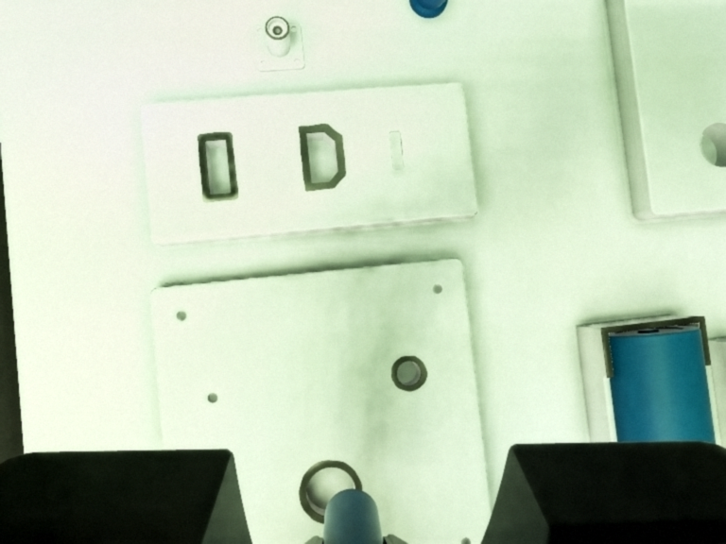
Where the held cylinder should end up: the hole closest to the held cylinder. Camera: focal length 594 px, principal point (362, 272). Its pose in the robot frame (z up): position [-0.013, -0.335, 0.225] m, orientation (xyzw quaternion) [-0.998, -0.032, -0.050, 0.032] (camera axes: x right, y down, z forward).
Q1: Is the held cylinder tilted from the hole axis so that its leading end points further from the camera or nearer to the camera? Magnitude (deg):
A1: 0°
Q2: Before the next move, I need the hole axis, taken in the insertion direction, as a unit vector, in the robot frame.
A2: [0.00, 0.00, -1.00]
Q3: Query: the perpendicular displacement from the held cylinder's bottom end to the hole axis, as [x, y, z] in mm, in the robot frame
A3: [-4.6, -2.2, 0.0]
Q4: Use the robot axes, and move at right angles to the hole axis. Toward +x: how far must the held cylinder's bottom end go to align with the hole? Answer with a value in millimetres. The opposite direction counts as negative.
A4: -5
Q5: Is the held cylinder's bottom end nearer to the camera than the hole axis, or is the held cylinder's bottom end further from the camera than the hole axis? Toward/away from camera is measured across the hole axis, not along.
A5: nearer
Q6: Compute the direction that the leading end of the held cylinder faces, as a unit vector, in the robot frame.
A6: [0.07, 0.03, -1.00]
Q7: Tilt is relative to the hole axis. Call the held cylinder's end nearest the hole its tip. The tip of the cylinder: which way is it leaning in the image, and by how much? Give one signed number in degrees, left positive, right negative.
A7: -4°
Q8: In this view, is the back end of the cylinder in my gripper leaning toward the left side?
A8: Yes
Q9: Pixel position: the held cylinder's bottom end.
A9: (351, 515)
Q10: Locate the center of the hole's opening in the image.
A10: (331, 492)
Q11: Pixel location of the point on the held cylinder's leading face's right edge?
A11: (377, 509)
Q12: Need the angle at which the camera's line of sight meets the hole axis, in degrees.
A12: 17°
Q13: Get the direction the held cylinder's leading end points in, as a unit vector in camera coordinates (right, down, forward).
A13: [-0.03, 0.04, 1.00]
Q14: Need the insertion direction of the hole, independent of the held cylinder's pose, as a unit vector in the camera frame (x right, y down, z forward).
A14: [-0.10, 0.06, 0.99]
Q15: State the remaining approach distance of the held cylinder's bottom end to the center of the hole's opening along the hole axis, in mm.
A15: 29 mm
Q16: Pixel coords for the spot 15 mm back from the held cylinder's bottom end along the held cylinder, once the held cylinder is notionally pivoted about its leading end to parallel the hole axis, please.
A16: (356, 534)
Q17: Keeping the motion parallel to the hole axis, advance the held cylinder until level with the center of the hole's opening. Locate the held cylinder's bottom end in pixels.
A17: (344, 486)
